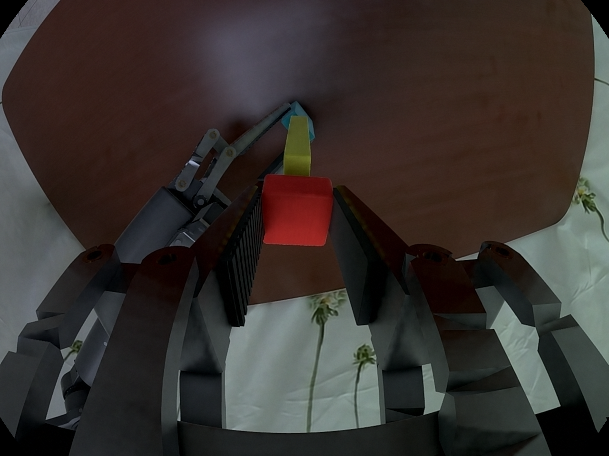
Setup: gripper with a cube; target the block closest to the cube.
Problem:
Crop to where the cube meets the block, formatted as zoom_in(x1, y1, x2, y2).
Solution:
zoom_in(250, 130, 370, 250)
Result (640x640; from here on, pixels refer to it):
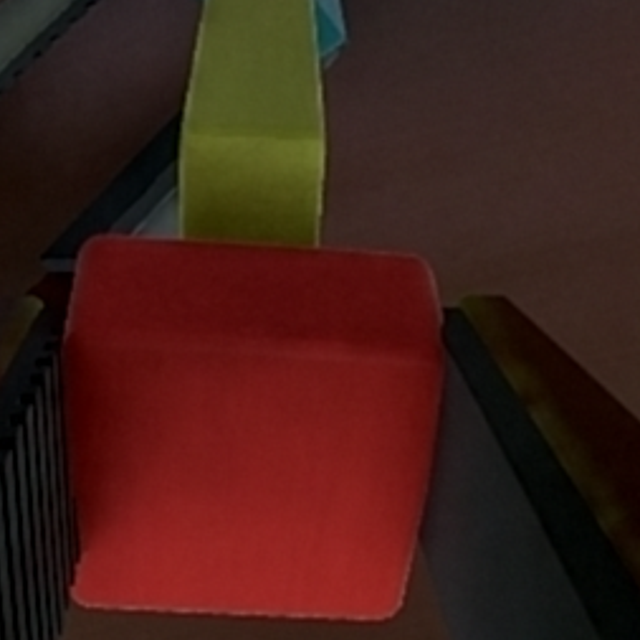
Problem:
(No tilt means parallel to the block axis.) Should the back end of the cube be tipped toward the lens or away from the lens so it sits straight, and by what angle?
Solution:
Toward the lens, 5°
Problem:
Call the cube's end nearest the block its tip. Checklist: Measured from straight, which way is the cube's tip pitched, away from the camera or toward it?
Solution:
The tip is pitched 5° toward the camera.
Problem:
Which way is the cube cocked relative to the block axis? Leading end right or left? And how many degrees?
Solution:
1° left
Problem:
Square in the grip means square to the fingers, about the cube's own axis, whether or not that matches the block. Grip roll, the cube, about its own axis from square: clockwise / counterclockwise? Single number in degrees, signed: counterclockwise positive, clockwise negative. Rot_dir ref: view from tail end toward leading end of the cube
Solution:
-4
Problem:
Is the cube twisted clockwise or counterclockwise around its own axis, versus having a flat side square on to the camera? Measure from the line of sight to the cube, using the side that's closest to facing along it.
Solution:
Clockwise
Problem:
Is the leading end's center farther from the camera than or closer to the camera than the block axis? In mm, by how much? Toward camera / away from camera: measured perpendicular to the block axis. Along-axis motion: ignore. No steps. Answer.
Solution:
4.3 mm farther
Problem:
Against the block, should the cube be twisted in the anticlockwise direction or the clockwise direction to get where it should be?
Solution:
anticlockwise
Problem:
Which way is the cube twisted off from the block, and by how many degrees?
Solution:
Clockwise, 2°
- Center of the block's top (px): (247, 271)
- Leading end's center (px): (245, 380)
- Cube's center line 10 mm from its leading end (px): (246, 452)
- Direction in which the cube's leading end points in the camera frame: [-0.03, -0.69, 0.73]
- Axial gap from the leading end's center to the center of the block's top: 12.6 mm
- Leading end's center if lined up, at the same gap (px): (246, 338)
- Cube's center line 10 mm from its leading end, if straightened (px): (243, 444)
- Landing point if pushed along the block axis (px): (246, 311)
